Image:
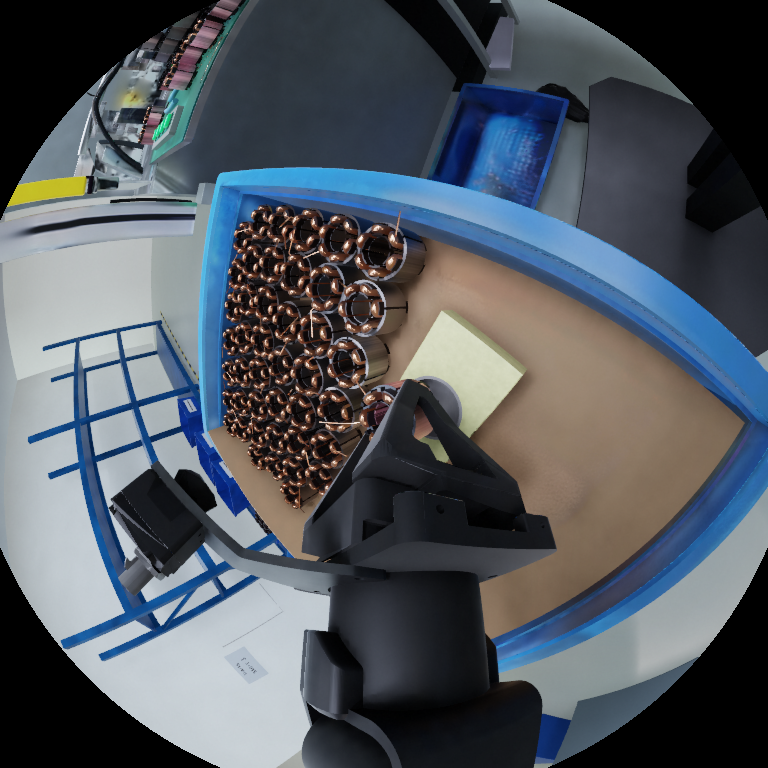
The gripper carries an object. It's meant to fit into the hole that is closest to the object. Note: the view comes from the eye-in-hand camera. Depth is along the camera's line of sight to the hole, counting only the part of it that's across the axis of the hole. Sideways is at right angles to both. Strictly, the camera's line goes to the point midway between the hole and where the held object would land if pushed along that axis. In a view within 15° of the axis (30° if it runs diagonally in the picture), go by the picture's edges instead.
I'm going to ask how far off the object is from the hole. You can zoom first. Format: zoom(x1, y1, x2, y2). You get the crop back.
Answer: zoom(370, 330, 510, 470)
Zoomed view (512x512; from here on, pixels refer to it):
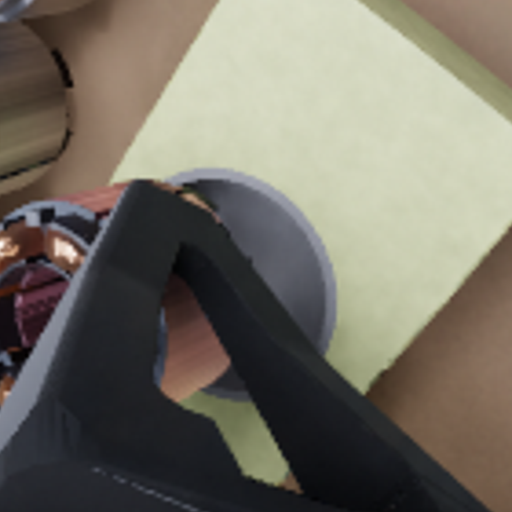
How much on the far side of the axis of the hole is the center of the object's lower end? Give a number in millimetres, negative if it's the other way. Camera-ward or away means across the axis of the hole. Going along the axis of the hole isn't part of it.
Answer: 4.0
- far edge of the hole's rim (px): (147, 335)
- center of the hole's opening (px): (222, 288)
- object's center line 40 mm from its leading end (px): (11, 342)
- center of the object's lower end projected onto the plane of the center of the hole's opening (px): (188, 269)
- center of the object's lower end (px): (168, 282)
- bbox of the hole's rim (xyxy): [127, 179, 326, 391]
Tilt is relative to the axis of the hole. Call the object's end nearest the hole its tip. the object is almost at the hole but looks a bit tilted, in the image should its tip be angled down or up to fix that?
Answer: its tip should be angled up.
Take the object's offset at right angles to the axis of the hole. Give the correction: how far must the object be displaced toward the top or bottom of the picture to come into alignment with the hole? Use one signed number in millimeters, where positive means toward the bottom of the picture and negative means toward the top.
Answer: +6.0 mm
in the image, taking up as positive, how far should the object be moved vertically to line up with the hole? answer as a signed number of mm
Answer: -6.0 mm
